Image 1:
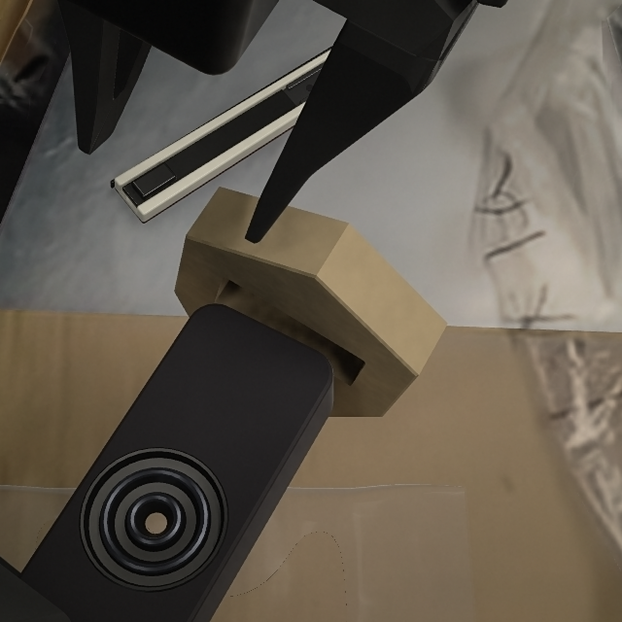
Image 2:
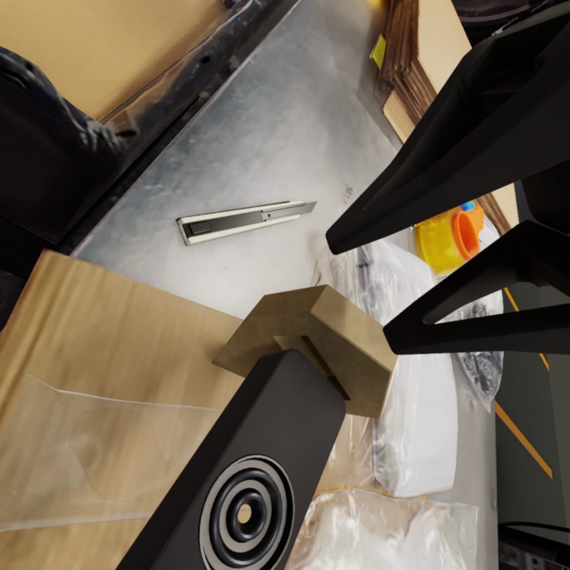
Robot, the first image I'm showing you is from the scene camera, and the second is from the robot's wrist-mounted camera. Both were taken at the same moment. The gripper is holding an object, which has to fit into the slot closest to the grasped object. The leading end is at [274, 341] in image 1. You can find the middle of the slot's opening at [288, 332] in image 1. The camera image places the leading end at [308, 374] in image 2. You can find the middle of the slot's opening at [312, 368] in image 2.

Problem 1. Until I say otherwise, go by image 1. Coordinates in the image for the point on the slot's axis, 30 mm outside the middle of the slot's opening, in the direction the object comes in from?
[235, 418]

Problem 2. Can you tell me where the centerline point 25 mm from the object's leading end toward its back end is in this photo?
[230, 412]

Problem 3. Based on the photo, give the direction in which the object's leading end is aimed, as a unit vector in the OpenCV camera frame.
[0.48, -0.78, 0.41]

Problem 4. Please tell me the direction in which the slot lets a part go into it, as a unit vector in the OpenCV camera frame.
[0.48, -0.78, 0.39]

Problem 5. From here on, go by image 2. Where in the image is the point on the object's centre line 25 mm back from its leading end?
[285, 419]

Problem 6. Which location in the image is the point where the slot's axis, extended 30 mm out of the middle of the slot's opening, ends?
[284, 421]

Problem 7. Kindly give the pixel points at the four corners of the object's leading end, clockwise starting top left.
[271, 351], [297, 344], [347, 398], [318, 399]

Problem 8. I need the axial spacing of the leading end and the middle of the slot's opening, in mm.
5

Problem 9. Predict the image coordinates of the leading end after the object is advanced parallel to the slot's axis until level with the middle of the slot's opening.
[313, 366]

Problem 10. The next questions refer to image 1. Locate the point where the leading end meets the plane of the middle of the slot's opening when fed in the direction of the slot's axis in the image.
[283, 327]

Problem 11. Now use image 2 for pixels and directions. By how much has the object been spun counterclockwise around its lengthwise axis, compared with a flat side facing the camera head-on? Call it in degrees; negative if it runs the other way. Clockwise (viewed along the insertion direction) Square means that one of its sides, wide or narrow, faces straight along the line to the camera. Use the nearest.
-32

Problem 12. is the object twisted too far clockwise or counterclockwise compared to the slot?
counterclockwise

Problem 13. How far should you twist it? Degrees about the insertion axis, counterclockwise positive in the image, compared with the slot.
-12

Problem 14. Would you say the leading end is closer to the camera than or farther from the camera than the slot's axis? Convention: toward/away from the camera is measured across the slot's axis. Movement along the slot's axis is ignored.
closer

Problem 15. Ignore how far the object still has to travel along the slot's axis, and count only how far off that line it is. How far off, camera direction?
2 mm too close to the camera.

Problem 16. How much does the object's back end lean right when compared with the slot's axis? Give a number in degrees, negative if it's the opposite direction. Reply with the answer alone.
+1

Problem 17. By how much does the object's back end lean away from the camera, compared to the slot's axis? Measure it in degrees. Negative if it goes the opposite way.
-1

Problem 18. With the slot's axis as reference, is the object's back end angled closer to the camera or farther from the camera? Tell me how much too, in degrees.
1° closer
